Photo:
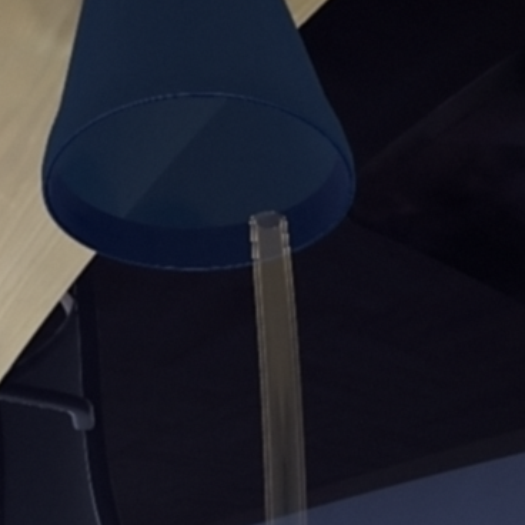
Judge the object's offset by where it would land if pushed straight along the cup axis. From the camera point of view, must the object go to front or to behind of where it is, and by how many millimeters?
To behind, 1.2 mm
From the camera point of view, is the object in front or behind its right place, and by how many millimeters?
In front, 1.2 mm
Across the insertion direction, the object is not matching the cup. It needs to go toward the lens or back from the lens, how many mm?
Back from the lens, 1.2 mm.
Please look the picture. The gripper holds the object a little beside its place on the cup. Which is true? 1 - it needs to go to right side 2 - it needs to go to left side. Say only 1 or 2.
2
